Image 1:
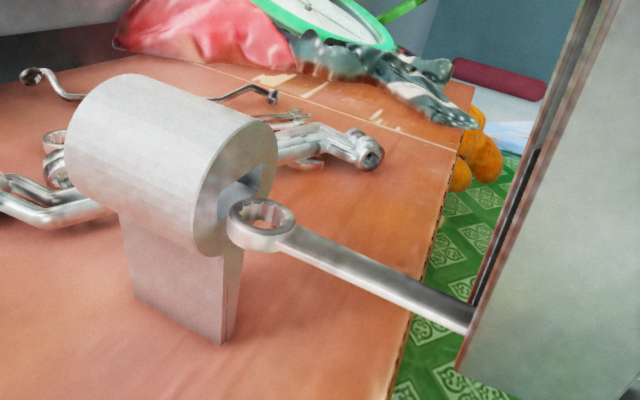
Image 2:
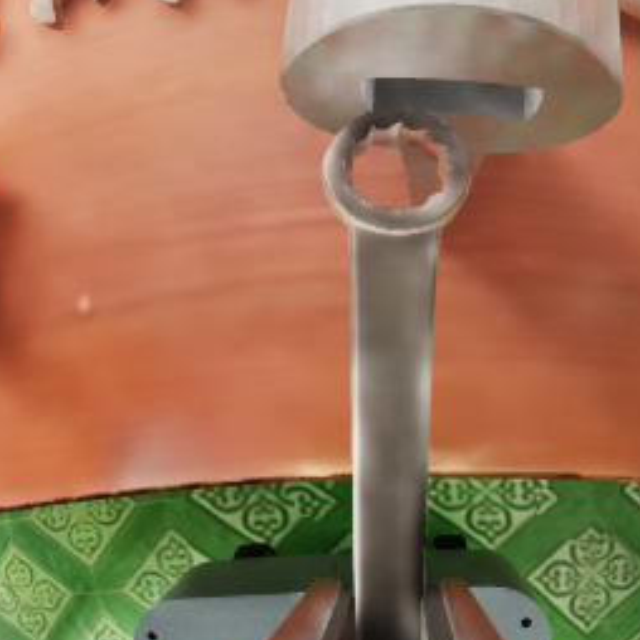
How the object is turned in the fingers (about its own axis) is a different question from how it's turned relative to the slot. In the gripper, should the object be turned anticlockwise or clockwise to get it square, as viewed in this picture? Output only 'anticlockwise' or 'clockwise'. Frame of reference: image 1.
anticlockwise

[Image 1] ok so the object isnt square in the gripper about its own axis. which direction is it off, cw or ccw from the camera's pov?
cw

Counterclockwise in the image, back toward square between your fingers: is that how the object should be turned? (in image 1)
Yes

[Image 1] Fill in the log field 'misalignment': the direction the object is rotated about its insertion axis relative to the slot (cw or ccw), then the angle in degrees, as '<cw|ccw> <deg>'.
cw 5

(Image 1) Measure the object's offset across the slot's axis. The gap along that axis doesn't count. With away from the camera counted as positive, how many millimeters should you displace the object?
4 mm

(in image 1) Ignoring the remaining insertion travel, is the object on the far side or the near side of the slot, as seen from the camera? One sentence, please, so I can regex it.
It is on the near side.

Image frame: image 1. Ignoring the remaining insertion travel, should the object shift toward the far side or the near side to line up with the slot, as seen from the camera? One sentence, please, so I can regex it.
It should shift toward the far side.

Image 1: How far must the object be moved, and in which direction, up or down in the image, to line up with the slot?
6 mm up

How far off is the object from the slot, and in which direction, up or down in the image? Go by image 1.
6 mm down
